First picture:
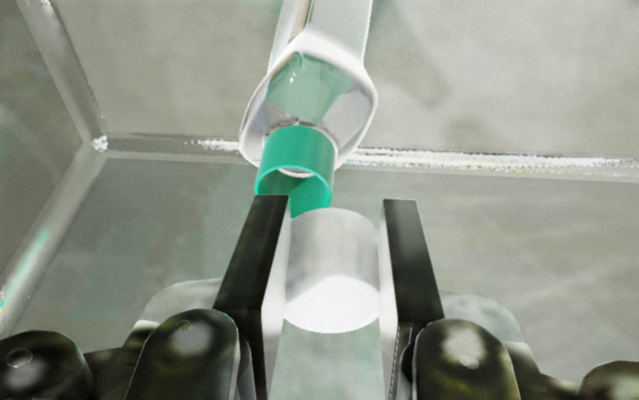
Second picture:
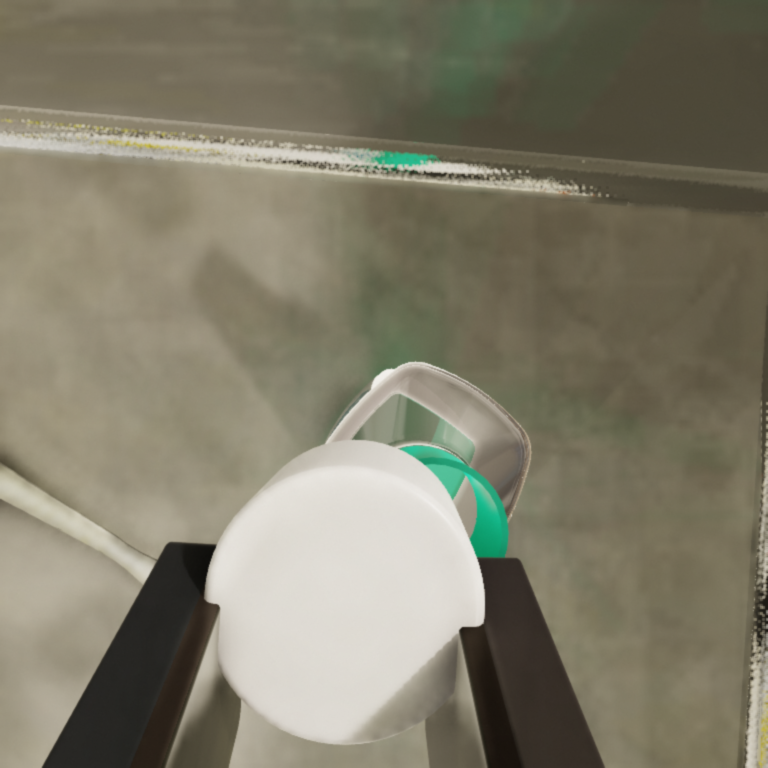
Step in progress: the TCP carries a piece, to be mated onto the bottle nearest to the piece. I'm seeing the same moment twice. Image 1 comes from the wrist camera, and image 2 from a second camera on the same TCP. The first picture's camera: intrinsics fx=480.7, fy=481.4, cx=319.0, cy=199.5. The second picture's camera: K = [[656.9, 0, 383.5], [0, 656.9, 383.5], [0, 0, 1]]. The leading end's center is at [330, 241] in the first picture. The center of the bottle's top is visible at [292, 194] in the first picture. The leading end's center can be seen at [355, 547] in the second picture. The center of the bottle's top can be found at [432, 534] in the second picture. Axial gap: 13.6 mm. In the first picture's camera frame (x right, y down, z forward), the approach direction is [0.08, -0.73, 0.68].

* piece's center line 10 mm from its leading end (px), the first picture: [330, 275]
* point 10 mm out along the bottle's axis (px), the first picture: [288, 223]
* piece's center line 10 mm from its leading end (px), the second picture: [349, 576]
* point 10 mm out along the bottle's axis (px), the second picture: [444, 555]
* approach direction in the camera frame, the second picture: [-0.07, 0.00, 1.00]
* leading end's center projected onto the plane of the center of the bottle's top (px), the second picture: [353, 520]
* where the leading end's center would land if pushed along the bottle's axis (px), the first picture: [333, 199]
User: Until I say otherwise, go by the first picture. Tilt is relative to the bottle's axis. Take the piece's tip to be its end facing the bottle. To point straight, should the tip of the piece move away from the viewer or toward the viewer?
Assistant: toward
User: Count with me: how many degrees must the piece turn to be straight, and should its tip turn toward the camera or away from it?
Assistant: 2 degrees, toward the camera.
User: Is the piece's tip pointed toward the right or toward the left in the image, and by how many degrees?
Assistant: Toward the left, 4°
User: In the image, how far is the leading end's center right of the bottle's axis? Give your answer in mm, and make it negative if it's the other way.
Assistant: 10.5
